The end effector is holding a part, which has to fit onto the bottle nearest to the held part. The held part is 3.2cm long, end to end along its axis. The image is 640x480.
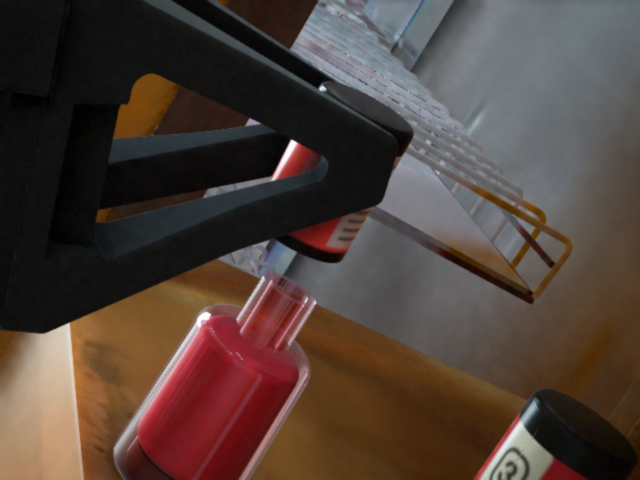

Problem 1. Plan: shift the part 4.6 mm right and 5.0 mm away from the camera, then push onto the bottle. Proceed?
Not yet. That move goes the wrong way. Swing the part's top 3° right and 3° away from the camera, pivoting on its leading end. Move the part 4.6 mm right and 5.0 mm toward the camera. Then guide it straight on.

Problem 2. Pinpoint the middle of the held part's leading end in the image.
(298, 234)

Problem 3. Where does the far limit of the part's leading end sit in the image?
(306, 222)

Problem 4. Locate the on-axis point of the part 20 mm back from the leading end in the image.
(342, 154)

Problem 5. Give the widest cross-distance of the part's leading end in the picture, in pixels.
101

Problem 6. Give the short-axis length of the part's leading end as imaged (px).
31

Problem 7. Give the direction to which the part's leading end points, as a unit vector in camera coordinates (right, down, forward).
[-0.47, 0.83, 0.30]

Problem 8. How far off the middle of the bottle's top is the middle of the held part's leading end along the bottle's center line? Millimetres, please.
9.7 mm

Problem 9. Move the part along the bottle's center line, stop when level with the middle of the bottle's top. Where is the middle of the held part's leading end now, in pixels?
(275, 271)

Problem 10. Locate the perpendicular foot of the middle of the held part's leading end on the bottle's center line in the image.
(313, 251)
